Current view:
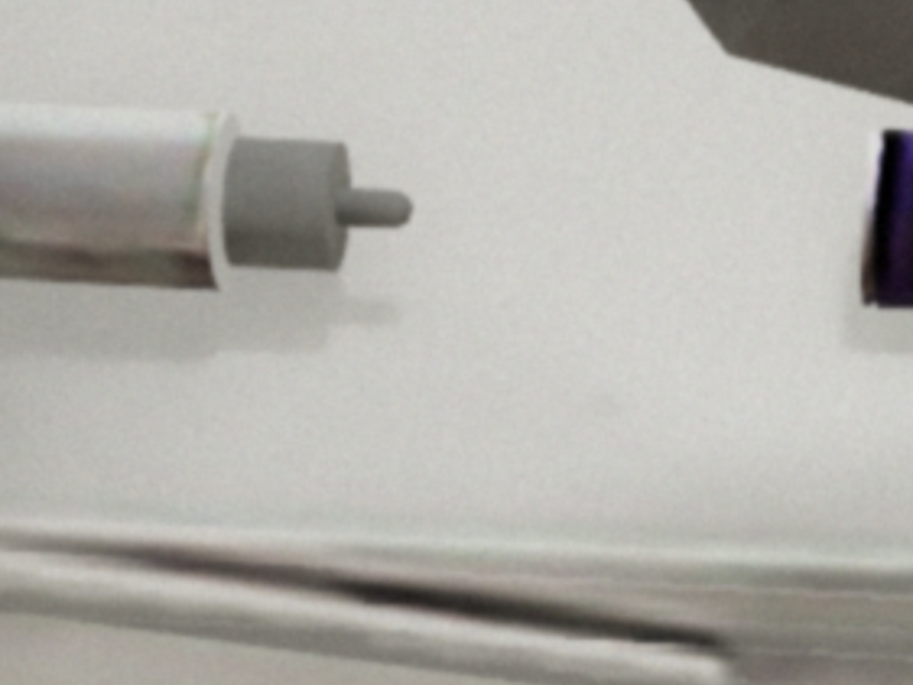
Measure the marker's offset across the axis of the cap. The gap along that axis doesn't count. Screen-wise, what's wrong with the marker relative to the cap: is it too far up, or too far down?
It's too far down on the screen.
